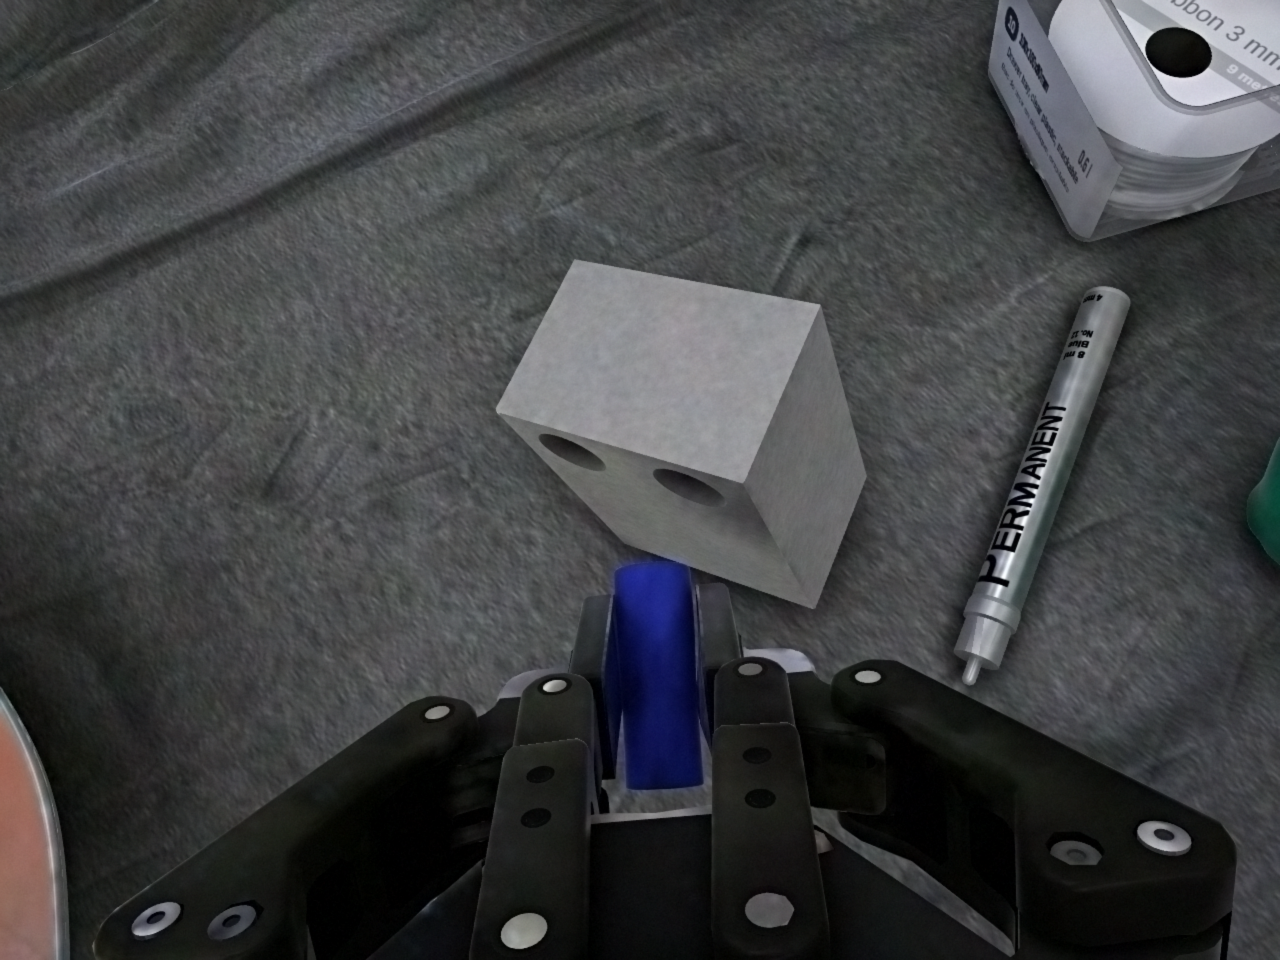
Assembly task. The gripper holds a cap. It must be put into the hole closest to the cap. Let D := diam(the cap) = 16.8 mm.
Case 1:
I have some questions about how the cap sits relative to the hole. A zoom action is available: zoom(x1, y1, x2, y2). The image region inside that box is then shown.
zoom(400, 410, 880, 890)
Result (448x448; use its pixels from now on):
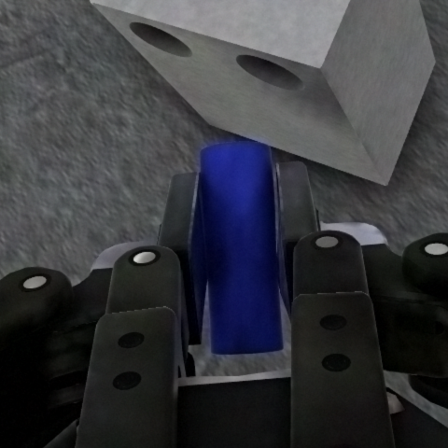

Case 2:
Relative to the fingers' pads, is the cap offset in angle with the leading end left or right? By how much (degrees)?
right, 1°

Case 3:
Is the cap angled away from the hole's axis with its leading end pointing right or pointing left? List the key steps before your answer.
Leading end at [234, 147]
30 mm back along its center line: [242, 280]
If it were straight, that would be at [180, 268]
The difference has a component of 61.6 px right
At about 4.48 px/mm, that's 61.6 / 4.48 = 13.7 mm
Its rear end leans asin(13.7 / 30) = 27° that way, so its leading end points left
Answer: left

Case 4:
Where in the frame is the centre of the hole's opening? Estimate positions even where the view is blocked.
[270, 73]

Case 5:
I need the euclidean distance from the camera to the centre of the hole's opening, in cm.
20.2 cm

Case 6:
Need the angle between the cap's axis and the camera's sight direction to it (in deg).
80°

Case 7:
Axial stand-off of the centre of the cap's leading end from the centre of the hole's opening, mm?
20.0 mm
